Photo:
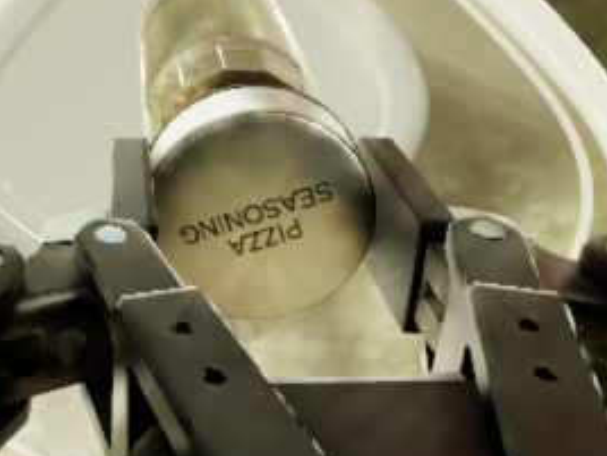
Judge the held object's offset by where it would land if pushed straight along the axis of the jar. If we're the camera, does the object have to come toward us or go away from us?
toward us
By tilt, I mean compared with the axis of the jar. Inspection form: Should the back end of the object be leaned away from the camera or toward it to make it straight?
The back end should be leaned 6° away from the camera.
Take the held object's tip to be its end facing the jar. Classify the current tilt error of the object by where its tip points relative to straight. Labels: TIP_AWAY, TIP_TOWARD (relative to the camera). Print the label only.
TIP_AWAY
